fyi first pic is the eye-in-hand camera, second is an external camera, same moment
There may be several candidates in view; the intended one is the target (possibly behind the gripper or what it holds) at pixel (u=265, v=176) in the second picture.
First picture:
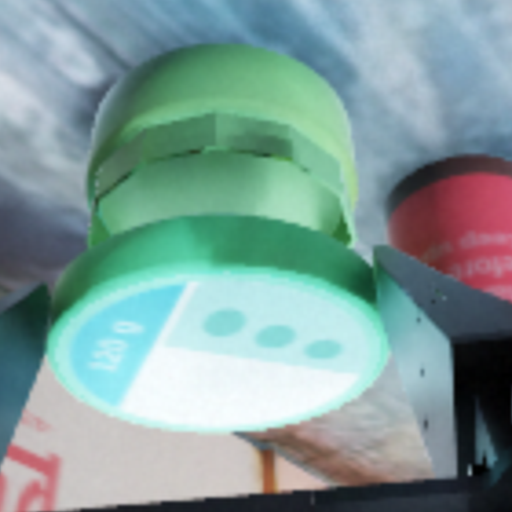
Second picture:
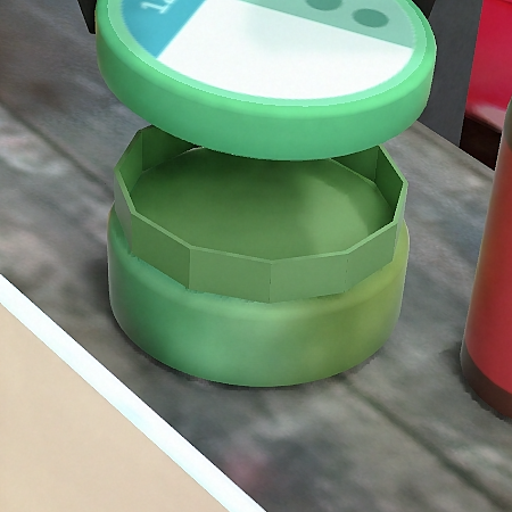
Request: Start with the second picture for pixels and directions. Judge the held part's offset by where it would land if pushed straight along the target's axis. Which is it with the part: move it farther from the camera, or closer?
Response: Move it closer to the camera, 8.2 mm.

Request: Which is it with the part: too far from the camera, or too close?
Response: Too far from the camera, 8.2 mm.

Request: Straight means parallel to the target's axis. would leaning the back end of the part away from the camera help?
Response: yes

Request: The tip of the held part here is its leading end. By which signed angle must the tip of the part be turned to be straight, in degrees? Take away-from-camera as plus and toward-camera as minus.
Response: -3°

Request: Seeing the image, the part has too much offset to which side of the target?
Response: The left

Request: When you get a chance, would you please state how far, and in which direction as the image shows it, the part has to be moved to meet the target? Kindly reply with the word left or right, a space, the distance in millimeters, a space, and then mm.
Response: right 0.8 mm

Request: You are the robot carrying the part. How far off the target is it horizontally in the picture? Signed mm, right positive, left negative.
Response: -0.8 mm
